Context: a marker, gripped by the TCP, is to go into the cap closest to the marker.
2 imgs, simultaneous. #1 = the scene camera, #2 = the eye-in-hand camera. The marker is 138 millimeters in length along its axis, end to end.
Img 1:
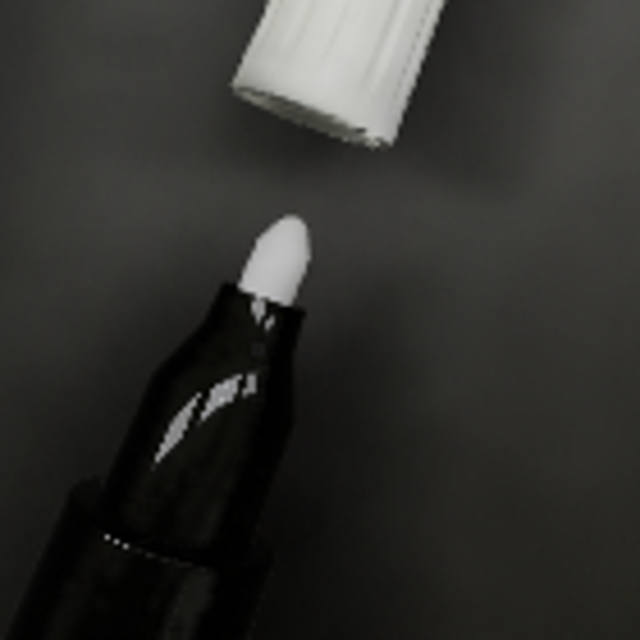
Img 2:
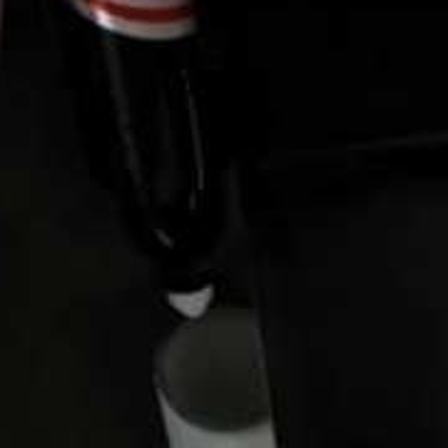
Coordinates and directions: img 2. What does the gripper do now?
Shift the marker 1.9 mm right. Then guide it straight in.
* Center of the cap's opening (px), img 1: (310, 119)
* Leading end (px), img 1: (297, 216)
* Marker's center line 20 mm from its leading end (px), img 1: (182, 501)
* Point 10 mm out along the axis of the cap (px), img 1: (259, 245)
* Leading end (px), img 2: (194, 311)
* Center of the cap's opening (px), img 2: (224, 361)
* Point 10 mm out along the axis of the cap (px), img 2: (209, 282)
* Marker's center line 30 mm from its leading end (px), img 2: (143, 54)
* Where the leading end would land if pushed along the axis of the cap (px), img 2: (205, 367)
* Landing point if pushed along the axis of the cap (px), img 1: (332, 127)

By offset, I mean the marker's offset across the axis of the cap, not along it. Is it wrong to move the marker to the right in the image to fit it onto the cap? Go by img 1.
Yes

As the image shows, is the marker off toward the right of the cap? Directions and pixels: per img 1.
Yes

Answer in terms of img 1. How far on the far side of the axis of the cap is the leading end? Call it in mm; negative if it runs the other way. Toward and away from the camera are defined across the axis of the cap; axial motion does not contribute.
-0.7

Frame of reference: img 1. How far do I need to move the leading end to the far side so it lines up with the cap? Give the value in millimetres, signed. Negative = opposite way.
0.7
